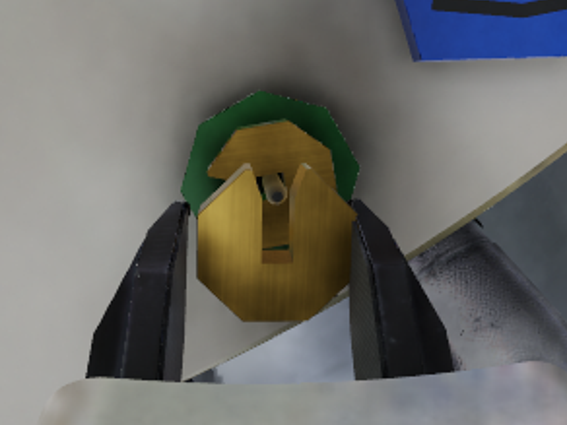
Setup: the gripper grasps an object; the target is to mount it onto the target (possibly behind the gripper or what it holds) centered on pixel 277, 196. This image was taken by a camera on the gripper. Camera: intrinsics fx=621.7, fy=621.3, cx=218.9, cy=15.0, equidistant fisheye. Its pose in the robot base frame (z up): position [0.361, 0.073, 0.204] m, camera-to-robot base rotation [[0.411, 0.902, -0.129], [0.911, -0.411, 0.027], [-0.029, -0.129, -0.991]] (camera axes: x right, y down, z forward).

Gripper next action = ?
Move the object 1.3 mm right and 8.3 mm up in the image. Then slide it straight on.
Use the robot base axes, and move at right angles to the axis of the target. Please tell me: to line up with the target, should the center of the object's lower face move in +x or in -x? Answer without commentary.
-x
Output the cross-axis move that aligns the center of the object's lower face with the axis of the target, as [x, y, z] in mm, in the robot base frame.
[-7.0, 4.6, 0.0]
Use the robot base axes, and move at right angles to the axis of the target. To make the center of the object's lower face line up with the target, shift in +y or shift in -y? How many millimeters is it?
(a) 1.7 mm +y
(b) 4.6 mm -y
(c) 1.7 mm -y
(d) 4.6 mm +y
d
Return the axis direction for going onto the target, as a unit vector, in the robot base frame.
[0.00, 0.00, -1.00]
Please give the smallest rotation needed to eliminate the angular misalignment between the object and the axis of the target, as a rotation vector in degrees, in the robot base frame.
[0, 0, 0]
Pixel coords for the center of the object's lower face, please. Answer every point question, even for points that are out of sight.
(274, 235)
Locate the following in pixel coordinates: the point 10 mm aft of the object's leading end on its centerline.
(276, 245)
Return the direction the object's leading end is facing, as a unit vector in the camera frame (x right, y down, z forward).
[0.03, 0.13, 0.99]
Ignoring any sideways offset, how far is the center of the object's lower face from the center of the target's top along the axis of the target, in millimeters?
Unclear when looking along the axis: probably 5 to 22 mm. A look from the side would help.
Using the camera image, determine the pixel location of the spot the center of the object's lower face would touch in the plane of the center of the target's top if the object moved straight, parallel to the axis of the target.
(271, 227)
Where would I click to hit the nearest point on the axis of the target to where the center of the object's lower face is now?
(279, 202)
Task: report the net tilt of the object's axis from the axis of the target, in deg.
0.3°
